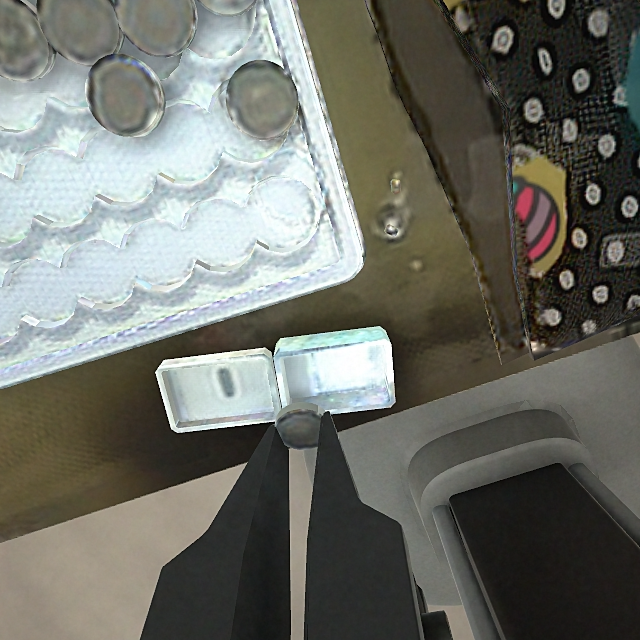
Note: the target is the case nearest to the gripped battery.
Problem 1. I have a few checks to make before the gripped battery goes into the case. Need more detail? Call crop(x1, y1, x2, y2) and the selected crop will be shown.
crop(170, 280, 460, 570)
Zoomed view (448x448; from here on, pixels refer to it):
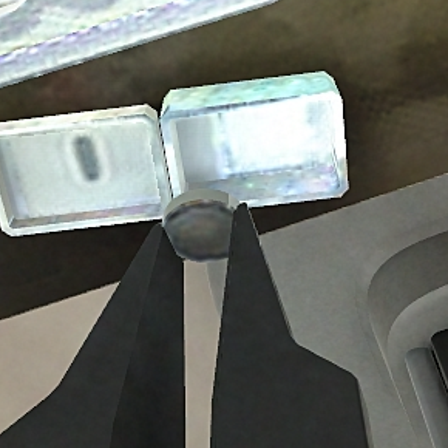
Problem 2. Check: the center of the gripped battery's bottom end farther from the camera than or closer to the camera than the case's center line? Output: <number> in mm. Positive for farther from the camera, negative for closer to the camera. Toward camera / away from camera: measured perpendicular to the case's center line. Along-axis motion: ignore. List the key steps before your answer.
Leading end at (205, 216), case at (256, 155)
Gap along the axis ≈ 13.1 mm
Pushed straight in, it lands at (206, 169)
Its miss has a component of 12.7 px farther from the camera
Scale that way ≈ 5.83 px/mm
Offset = 12.7 / 5.83 = 2.2 mm
=> 2.2
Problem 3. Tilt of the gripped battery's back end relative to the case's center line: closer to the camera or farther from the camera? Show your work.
If it were straight, the gripped battery would be seen about 32° from end-on
It's seen about 44° from end-on
Its back end leans 44 - 32 = 12° farther from the camera, so its leading end points closer to the camera
=> Farther
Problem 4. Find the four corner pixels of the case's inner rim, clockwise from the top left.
(167, 119), (333, 99), (340, 189), (183, 208)
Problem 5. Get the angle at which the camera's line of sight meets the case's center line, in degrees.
28°
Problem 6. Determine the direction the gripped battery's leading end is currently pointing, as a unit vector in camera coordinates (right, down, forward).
[-0.01, -0.52, 0.85]
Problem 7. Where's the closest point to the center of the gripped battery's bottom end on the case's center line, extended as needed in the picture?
(261, 200)
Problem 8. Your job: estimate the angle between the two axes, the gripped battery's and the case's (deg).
12°
